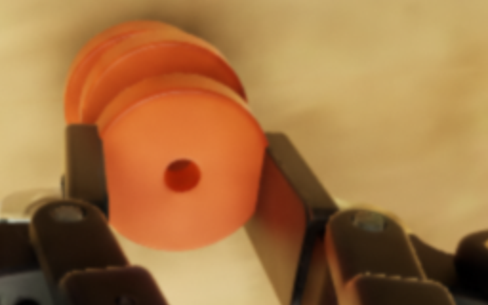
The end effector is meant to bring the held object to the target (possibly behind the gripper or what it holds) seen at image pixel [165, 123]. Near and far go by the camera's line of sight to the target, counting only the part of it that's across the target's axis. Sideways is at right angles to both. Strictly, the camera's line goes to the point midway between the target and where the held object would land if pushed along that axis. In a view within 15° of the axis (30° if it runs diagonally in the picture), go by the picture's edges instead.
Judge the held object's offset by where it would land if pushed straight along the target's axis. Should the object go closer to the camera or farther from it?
Closer
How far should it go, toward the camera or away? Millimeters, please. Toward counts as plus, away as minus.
+4.5 mm
